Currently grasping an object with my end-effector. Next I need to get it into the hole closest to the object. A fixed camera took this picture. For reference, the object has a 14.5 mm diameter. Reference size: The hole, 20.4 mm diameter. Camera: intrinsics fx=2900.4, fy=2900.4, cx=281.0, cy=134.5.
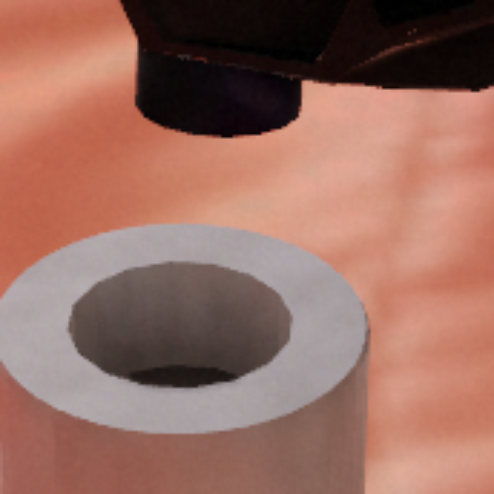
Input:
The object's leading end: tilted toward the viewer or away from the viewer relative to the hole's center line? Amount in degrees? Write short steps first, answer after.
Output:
If it were straight, the object would be seen about 60° from end-on
It's seen about 67° from end-on
Its tail end leans 67 - 60 = 7° away from the viewer, so its leading end points toward the viewer
Answer: Toward, 7 degrees
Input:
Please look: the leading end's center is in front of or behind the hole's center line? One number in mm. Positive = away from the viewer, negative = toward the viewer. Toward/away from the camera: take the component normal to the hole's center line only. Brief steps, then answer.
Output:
Leading end at (218, 104), hole at (180, 322)
Gap along the axis ≈ 22.5 mm
Pushed straight in, it lands at (218, 315)
Its miss has a component of 6.7 px away from the viewer
Scale that way ≈ 6.1 px/mm
Offset = 6.7 / 6.1 = 1.1 mm
Answer: 1.1
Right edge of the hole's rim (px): (293, 322)
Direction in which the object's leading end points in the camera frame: [-0.05, 0.92, 0.40]
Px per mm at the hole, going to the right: 10.9
